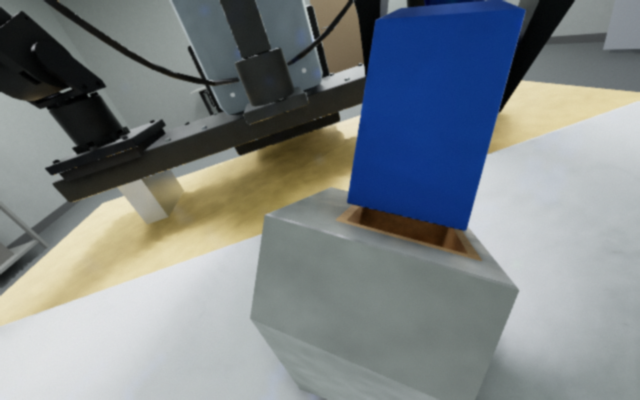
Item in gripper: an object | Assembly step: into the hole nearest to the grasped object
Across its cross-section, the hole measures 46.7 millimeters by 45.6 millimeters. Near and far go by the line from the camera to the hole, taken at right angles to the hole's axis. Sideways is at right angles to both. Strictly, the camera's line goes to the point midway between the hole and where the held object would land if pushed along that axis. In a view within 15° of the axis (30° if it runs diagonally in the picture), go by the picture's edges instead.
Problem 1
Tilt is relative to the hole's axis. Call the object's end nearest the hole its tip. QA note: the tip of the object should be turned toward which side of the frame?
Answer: Left

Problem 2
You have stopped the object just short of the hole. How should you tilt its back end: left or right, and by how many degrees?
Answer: Right, 3°
